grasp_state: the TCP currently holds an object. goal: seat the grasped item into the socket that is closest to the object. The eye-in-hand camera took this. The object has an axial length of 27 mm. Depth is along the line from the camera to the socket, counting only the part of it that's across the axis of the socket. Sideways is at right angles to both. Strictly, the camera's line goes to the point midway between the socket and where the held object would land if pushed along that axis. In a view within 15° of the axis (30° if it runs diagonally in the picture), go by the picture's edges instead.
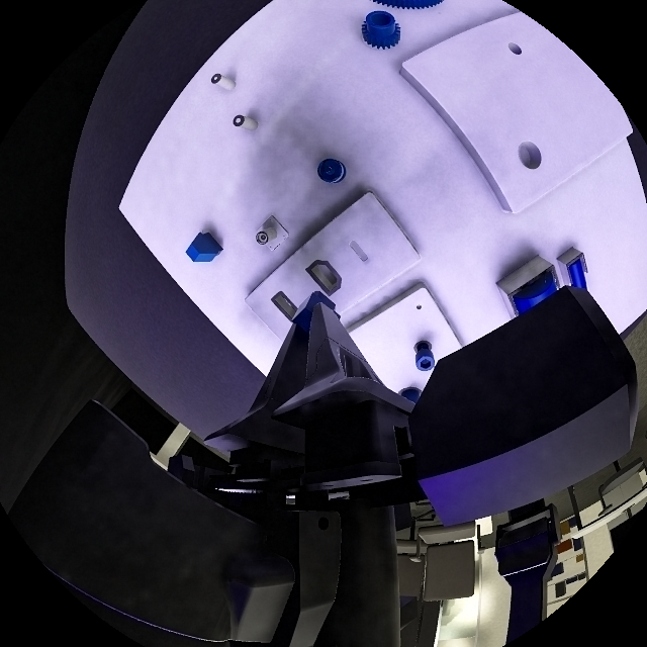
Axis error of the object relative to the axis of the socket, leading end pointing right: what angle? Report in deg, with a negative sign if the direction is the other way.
-3
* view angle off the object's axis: 32°
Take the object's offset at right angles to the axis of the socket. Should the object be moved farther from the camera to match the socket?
No
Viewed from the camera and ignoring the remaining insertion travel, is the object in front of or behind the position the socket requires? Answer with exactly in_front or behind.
behind
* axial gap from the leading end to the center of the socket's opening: 14.7 mm
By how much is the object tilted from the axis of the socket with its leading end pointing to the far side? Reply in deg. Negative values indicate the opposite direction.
-3
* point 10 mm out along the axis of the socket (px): (321, 282)
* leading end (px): (323, 301)
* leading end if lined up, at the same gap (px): (319, 284)
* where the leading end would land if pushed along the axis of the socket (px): (328, 292)
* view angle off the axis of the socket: 23°
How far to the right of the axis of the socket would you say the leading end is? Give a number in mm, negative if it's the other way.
+6.7
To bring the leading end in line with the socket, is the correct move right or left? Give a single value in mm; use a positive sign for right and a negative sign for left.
-6.7
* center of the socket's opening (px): (325, 276)
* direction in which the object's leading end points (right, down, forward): [0.19, -0.56, 0.81]
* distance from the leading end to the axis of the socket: 10.9 mm
